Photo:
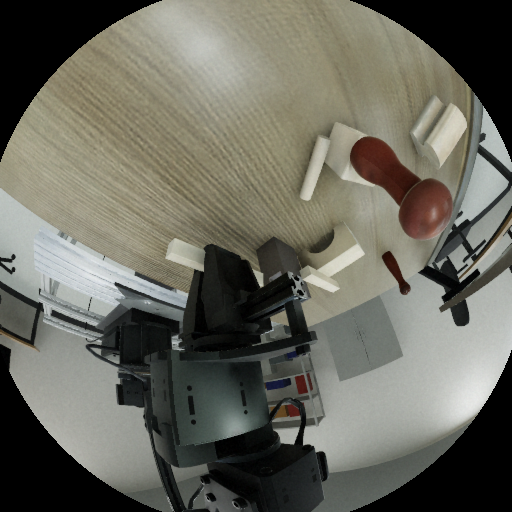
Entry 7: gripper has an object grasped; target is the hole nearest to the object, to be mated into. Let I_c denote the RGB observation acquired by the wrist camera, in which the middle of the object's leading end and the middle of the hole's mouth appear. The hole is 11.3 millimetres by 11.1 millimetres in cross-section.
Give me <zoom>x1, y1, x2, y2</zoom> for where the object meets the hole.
<zoom>230, 240, 330, 340</zoom>
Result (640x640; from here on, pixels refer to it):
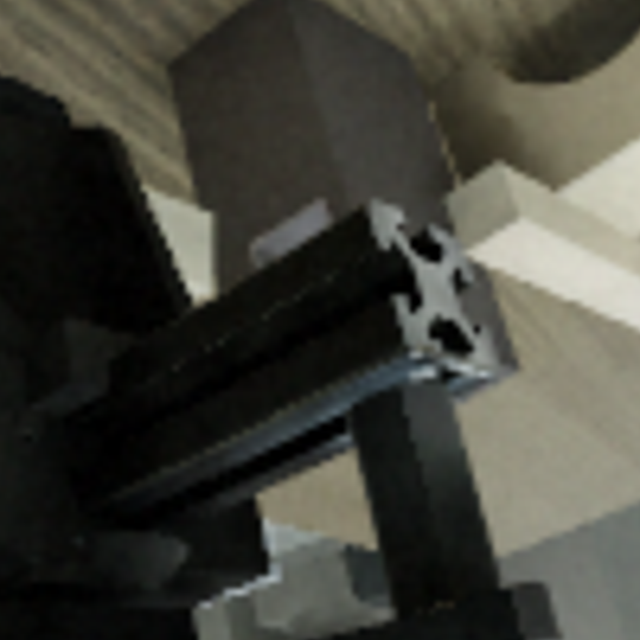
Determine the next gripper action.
Turn the object 15 degrees counterclockwise, as seen from its back end. Move the object 4.0 mm up in the image and 2.9 mm closer to the camera. Then push it straight in.
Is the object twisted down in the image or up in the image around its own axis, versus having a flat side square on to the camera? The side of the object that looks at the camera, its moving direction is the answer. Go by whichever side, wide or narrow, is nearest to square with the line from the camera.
Up
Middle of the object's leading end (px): (184, 260)
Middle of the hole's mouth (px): (297, 264)
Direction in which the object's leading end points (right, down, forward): [0.71, 0.33, 0.62]
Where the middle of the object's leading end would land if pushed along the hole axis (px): (271, 288)
